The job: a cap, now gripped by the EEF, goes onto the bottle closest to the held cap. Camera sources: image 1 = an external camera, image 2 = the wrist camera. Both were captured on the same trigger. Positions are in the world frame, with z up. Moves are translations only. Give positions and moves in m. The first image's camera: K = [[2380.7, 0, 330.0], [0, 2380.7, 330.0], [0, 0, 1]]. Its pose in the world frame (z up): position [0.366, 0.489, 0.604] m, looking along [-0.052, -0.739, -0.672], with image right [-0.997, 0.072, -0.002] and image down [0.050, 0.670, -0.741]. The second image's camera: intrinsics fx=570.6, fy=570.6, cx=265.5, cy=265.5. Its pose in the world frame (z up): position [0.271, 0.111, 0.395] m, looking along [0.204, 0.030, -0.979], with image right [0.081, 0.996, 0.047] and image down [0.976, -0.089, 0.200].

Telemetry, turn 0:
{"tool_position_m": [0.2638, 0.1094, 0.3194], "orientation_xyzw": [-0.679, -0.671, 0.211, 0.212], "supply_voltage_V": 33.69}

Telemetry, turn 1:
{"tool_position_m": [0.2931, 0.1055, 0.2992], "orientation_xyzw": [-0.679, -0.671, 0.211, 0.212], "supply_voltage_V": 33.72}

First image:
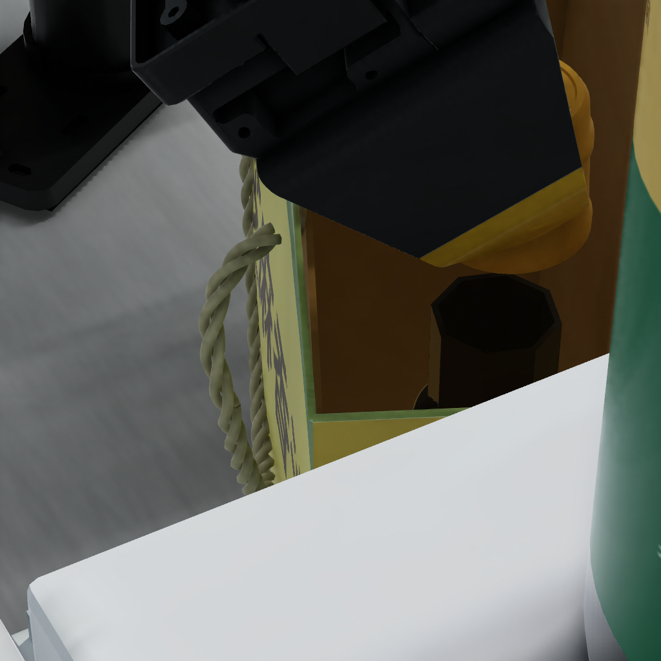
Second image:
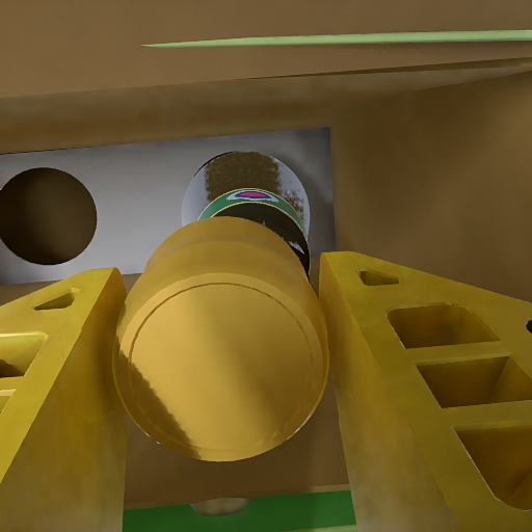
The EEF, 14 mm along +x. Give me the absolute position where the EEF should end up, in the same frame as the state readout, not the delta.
[0.3071, 0.1055, 0.2992]
